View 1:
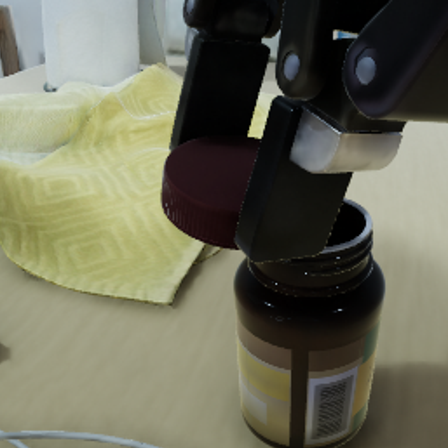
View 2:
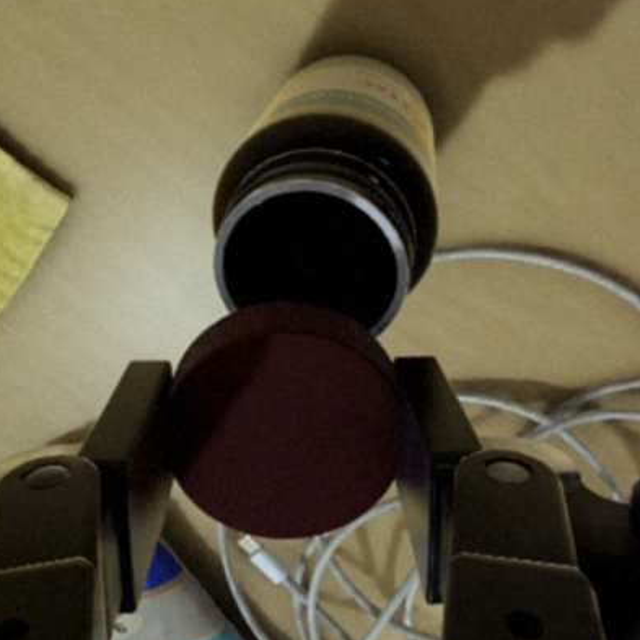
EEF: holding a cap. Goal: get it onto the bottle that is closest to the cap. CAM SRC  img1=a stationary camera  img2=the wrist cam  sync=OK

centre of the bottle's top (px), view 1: (311, 218)
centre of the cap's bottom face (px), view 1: (238, 202)
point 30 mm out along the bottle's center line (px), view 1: (314, 120)
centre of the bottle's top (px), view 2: (308, 273)
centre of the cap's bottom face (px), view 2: (286, 406)
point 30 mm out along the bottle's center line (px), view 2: (280, 370)
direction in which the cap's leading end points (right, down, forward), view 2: [-0.01, -0.32, 0.95]
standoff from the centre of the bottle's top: 10 mm
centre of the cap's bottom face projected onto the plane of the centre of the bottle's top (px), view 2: (294, 375)
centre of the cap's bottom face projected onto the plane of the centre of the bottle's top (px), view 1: (239, 233)
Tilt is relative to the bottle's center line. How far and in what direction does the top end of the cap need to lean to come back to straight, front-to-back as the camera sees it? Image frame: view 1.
6° away from the camera
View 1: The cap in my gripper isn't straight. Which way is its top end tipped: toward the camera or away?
Toward the camera.
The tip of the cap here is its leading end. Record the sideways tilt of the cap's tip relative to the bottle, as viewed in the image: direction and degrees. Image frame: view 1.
Left, 8°
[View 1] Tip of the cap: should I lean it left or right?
Right.
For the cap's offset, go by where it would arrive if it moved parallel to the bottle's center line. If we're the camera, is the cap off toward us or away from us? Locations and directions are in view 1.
toward us
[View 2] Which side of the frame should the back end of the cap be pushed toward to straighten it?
Left
